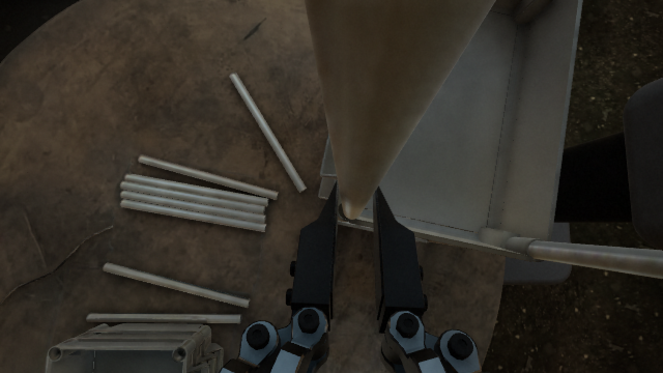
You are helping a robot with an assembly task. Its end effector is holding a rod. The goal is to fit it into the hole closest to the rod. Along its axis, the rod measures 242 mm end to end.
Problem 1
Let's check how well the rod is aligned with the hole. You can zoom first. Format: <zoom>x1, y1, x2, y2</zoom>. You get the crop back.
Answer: <zoom>290, 140, 400, 250</zoom>
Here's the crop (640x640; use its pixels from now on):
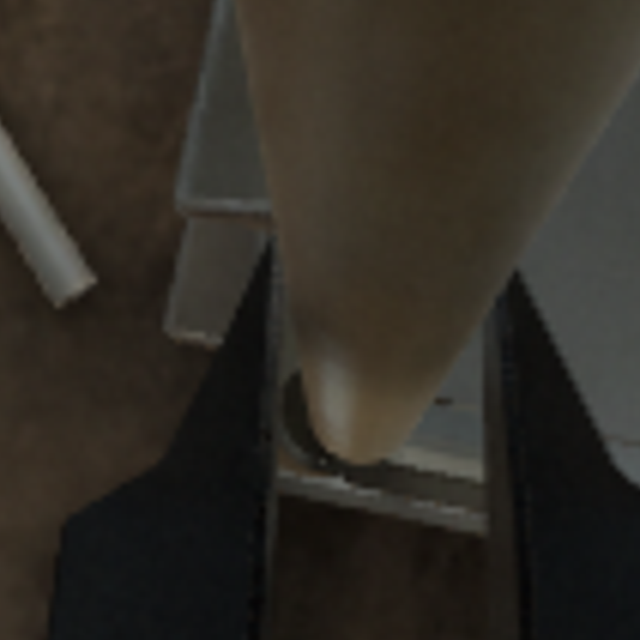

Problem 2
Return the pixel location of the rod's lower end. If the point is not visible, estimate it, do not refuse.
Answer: [362, 408]

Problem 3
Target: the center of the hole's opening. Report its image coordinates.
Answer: [336, 406]

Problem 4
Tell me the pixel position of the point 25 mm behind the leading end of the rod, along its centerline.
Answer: [365, 393]

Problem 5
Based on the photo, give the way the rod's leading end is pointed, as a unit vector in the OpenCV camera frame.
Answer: [0.05, 0.14, 0.99]

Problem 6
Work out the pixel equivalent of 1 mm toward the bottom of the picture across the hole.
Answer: 7.5

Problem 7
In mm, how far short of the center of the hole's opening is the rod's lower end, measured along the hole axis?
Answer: Unclear from nearly end-on: about 0 to 14 mm. A look from the side would settle it.

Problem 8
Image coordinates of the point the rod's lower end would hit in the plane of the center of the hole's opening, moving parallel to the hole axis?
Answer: [361, 409]

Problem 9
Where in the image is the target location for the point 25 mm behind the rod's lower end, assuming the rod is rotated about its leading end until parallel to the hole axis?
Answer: [385, 400]

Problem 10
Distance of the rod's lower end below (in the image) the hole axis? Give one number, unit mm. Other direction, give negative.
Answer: 0

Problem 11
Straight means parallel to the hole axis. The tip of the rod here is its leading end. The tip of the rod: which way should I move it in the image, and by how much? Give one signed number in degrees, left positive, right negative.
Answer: 5°

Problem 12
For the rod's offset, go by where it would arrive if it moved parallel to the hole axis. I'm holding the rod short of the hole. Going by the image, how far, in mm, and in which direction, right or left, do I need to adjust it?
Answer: 3 mm, left

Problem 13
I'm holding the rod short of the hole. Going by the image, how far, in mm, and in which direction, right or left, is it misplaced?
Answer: 3 mm, right

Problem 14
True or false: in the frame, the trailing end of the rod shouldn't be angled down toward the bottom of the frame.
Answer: False

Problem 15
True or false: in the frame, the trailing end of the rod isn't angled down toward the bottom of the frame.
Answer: True
